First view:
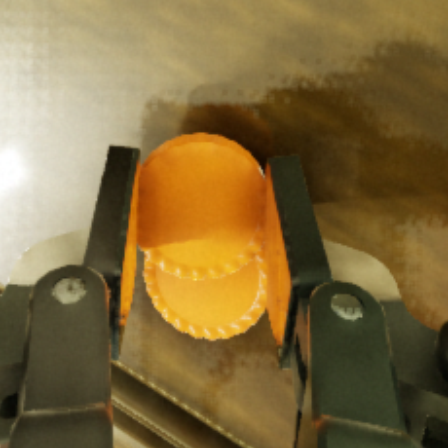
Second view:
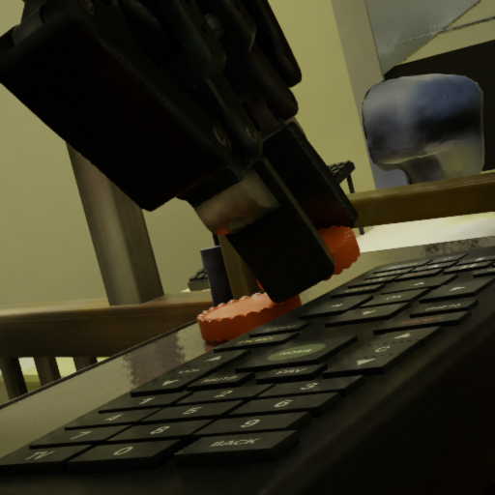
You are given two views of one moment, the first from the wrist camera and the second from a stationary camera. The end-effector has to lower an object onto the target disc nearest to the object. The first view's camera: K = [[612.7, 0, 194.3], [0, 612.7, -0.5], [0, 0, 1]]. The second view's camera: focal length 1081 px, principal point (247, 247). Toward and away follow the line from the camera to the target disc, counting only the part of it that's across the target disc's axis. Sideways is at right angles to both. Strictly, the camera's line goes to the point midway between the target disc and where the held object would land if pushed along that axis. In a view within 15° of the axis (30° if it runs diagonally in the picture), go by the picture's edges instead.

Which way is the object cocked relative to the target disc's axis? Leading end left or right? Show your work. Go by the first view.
Leading end at (200, 199)
10 mm back along its center line: (200, 218)
If it were straight, that would be at (192, 216)
The difference has a component of 9.0 px right
At about 4.67 px/mm, that's 9.0 / 4.67 = 1.9 mm
Its rear end leans asin(1.9 / 10) = 11° that way, so its leading end points left
So: left
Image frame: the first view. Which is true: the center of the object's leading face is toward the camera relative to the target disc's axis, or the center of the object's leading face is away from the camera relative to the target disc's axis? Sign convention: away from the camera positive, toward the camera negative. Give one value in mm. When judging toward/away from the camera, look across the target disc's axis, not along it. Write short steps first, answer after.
The first view: leading end at (200, 199), target disc at (206, 276)
The second view: leading end at (309, 269), target disc at (247, 303)
Let g be the gap along the axis, d the offset away from the first view's camera, and s the offset to the right in the first view
s ≈ -8.0 mm
In the first view it looks -14.8 mm out along the axis: 0.48 g + 0.88 d + 0.05 s = -14.8
In the second view it looks 5.2 mm out along the axis: 0.99 g + 0.1 d - 0.13 s = 5.2
Solving: g = 6.2 mm, d = -19.7 mm
So: -19.7
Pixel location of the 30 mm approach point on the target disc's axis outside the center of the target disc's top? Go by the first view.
(180, 351)
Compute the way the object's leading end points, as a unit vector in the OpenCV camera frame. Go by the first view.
[0.00, -0.09, 1.00]
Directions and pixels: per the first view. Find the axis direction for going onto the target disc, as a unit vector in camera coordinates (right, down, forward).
[0.18, -0.05, 0.98]
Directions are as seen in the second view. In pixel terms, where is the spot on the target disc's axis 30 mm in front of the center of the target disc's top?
(222, 208)
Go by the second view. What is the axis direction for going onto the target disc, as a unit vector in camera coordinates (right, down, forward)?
[0.25, 0.96, 0.11]
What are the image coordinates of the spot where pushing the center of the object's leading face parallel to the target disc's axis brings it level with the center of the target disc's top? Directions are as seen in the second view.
(314, 289)
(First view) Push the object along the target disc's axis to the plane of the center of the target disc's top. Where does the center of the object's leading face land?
(204, 189)
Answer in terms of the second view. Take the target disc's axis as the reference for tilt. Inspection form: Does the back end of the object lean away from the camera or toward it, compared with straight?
The back end leans 10° toward the camera.
